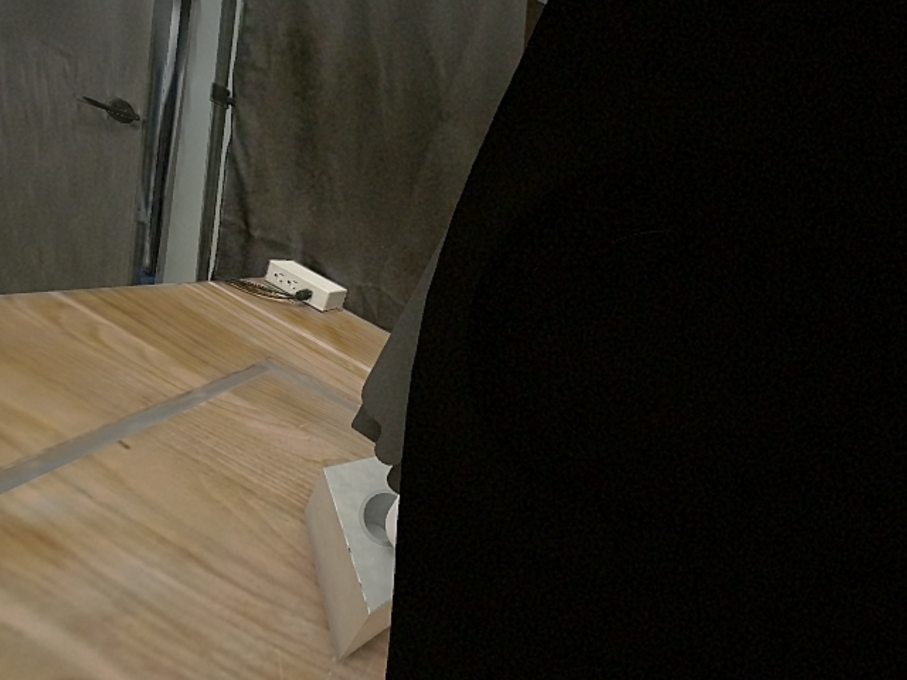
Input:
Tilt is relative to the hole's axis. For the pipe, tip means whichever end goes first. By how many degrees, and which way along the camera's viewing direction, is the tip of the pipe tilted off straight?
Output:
6° away from the camera
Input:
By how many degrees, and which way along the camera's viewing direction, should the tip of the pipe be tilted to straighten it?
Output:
6° toward the camera
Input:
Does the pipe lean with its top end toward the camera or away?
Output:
toward
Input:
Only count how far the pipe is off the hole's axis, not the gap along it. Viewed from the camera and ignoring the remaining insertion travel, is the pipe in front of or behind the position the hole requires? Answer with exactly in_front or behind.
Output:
in_front
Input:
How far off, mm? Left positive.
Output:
-16.5 mm
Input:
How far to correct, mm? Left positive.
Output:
16.5 mm
